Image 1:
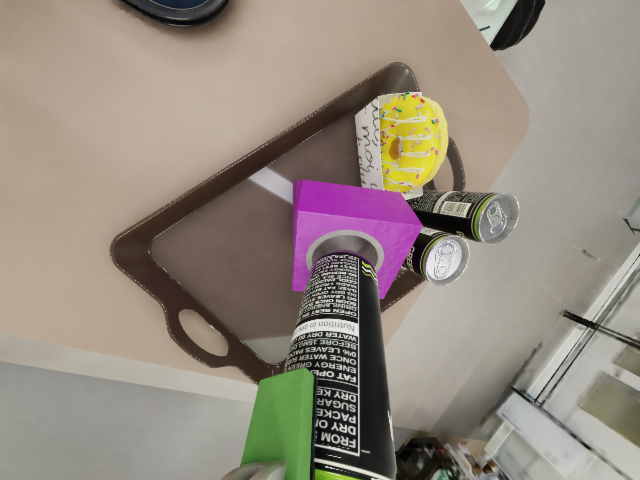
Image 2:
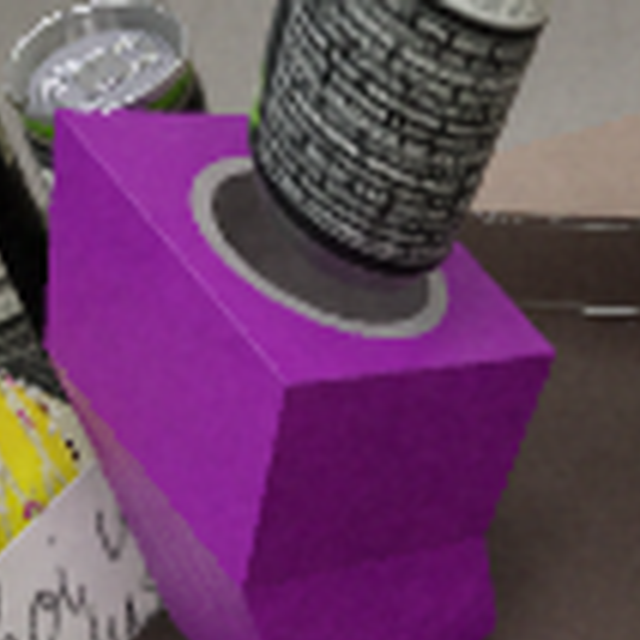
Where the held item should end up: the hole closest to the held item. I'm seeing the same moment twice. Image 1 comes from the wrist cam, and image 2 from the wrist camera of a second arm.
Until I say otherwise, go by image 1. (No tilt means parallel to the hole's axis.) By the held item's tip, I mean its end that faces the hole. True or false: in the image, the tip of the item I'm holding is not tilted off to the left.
True
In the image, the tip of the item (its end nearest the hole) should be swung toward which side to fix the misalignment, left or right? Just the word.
left
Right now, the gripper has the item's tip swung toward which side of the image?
Right
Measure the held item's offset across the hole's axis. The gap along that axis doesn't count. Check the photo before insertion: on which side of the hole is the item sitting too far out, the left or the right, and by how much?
The left, 1.6 mm
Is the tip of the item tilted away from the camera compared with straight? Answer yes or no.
yes
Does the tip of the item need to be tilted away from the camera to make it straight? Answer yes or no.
no
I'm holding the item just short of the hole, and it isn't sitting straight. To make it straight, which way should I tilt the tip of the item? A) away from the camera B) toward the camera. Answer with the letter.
B
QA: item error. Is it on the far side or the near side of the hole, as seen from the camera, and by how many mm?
Far side, 3.1 mm
